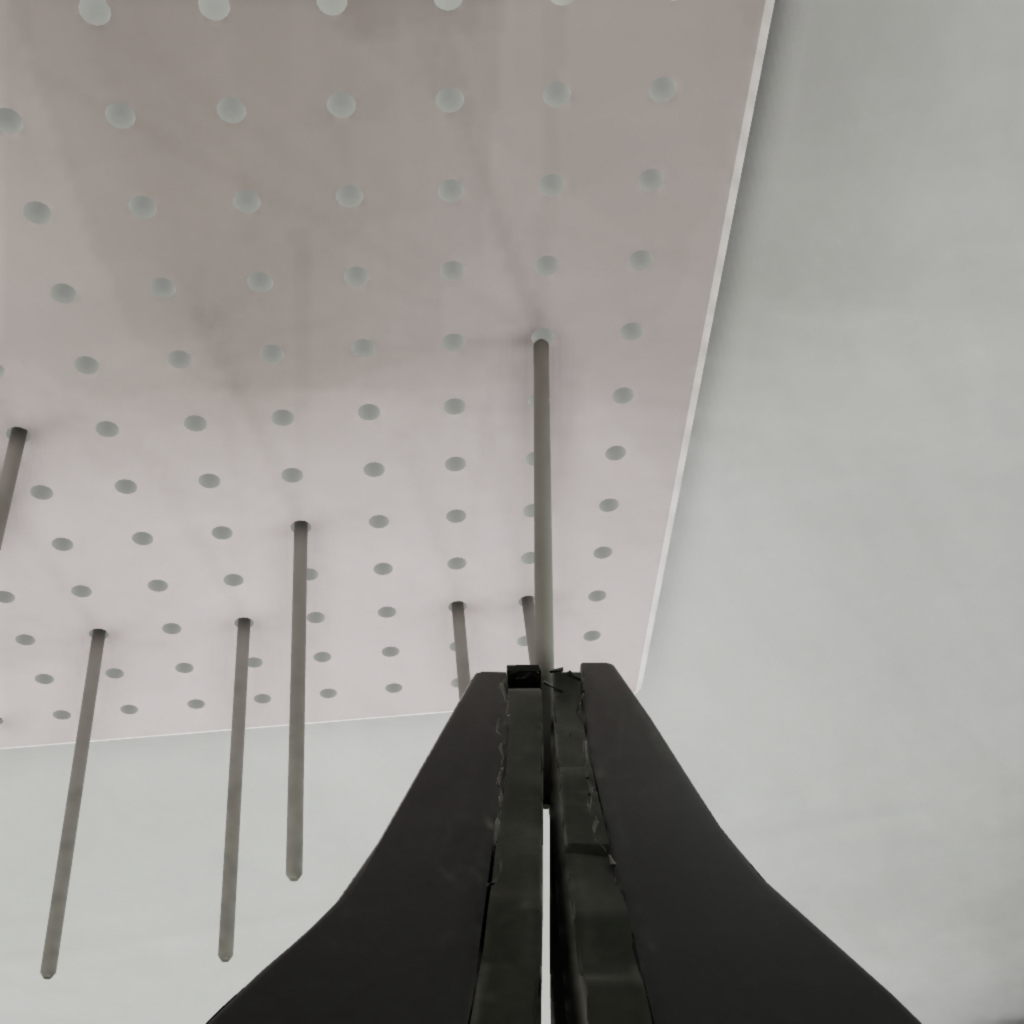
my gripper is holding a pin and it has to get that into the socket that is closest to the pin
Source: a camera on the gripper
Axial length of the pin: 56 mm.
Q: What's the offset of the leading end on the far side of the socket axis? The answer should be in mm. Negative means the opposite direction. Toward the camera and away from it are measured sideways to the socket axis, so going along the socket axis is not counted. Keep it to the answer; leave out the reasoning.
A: -0.1
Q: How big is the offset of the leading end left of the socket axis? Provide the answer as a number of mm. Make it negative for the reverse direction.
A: 0.3
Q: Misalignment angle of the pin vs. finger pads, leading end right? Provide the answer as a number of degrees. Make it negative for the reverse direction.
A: 0
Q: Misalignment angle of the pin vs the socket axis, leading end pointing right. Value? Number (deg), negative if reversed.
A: 6
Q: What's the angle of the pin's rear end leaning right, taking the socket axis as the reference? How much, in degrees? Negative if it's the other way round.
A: -6
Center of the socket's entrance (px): [542, 336]
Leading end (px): [541, 341]
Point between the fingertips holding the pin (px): [545, 728]
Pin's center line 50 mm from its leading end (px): [545, 745]
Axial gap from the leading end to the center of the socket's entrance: 0.8 mm
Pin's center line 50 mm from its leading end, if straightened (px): [609, 739]
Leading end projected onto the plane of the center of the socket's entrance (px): [540, 336]
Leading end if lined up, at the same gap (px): [543, 341]
